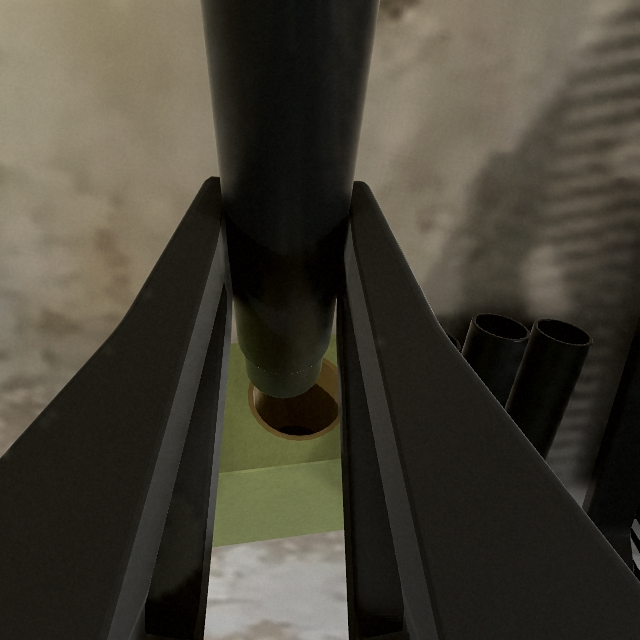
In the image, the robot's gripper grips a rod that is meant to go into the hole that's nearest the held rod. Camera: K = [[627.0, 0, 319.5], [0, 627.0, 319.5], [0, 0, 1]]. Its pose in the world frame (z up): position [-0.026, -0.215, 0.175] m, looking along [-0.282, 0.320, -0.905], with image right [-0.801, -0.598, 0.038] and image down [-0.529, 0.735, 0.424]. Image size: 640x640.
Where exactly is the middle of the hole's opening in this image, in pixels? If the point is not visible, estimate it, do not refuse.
[298, 393]
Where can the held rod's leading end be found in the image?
[283, 363]
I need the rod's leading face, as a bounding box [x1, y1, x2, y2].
[245, 331, 321, 398]
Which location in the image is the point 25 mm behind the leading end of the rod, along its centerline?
[284, 295]
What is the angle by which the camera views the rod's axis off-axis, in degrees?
27.3 degrees
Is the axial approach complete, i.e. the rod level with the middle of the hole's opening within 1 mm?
No
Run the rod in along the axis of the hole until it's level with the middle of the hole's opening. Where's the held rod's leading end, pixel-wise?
[282, 400]
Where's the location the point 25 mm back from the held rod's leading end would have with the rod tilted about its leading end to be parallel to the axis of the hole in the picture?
[286, 286]
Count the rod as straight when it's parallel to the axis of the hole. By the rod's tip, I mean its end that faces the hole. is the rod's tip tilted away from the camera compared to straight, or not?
yes
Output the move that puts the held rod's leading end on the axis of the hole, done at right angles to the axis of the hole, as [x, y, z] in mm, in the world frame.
[-2.5, -2.7, -1.4]
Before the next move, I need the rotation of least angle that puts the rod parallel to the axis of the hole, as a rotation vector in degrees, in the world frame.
[4, 2, 0]
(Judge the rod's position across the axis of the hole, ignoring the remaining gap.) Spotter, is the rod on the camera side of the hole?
Yes
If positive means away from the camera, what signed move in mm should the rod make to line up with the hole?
+2 mm
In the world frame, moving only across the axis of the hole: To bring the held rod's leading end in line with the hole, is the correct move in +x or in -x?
-x
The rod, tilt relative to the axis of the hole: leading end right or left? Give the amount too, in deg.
Right, 0.3 degrees
